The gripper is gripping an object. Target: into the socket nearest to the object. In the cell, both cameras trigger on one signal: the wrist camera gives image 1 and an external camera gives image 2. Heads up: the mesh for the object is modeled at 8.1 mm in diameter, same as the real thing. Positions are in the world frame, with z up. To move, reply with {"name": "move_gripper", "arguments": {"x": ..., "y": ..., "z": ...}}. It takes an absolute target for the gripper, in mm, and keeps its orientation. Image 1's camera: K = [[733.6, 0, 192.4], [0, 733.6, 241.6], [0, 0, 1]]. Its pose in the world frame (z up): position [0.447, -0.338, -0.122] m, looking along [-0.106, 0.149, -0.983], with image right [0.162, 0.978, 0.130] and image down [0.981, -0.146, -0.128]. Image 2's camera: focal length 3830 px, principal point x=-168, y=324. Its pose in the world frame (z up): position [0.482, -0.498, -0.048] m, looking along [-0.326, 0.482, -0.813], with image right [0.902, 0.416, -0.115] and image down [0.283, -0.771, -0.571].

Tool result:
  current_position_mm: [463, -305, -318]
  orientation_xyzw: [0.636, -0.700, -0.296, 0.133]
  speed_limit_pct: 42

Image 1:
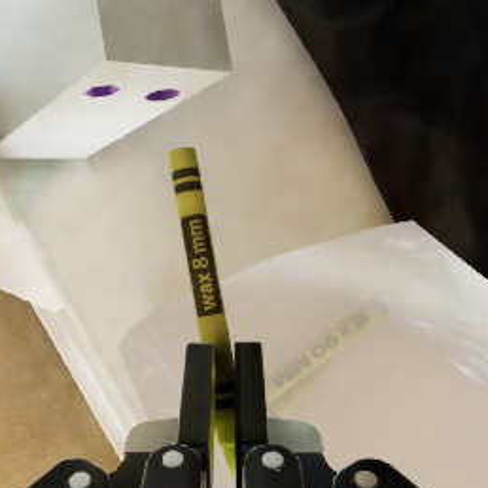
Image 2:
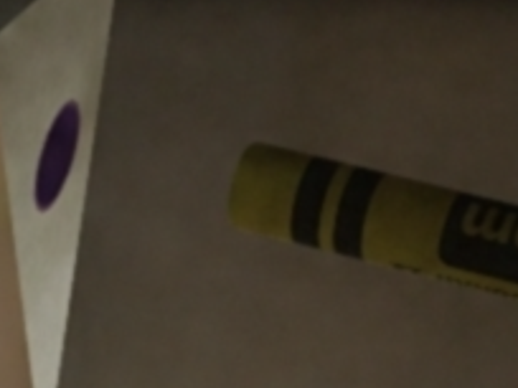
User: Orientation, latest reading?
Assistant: [0.636, -0.700, -0.296, 0.133]

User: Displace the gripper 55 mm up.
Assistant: {"name": "move_gripper", "arguments": {"x": 463, "y": -305, "z": -263}}
